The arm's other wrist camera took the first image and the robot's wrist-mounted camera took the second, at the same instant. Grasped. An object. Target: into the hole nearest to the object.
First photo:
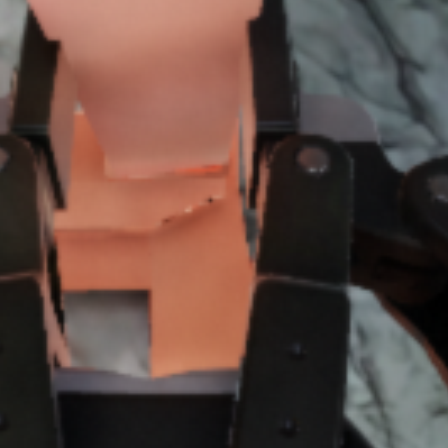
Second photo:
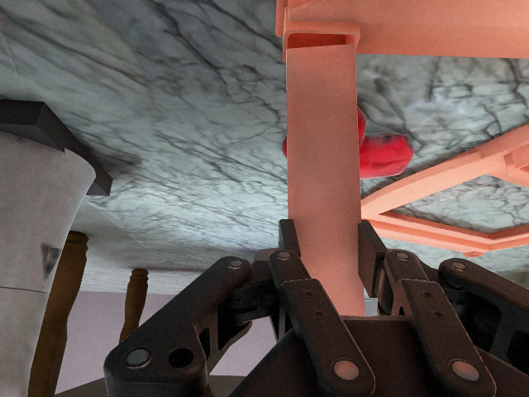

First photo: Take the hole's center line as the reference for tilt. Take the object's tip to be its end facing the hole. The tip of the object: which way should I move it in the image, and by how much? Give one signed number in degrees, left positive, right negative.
2.2°
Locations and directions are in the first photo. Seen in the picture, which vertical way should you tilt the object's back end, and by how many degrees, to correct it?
Down, 14.5°
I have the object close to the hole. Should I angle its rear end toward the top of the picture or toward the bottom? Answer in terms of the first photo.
Bottom
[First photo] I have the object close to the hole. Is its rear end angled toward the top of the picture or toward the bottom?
Top
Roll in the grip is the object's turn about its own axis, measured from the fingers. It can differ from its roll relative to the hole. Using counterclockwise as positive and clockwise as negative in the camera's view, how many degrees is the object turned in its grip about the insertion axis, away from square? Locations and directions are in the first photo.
+7.6°
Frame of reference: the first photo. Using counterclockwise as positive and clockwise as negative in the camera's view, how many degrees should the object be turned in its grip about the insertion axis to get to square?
-7.6°
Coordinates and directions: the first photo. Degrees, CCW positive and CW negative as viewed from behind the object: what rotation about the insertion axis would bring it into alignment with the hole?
-7.1°
